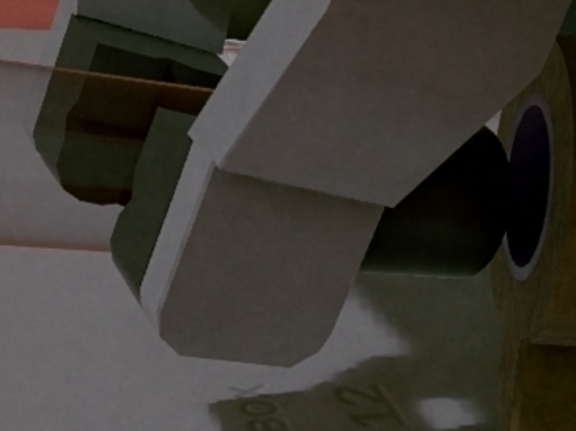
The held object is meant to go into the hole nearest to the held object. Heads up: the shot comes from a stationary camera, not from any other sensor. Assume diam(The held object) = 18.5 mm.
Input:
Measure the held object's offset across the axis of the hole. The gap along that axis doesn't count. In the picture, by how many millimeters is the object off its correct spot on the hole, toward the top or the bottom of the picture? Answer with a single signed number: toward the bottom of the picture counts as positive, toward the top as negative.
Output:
+2.2 mm
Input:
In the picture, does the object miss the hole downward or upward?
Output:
It misses downward in the picture.
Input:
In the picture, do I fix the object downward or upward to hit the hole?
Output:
Fix it upward in the picture.
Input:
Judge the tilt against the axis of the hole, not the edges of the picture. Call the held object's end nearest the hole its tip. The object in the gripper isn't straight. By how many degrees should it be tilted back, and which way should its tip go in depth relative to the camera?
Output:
23°, tip toward the camera
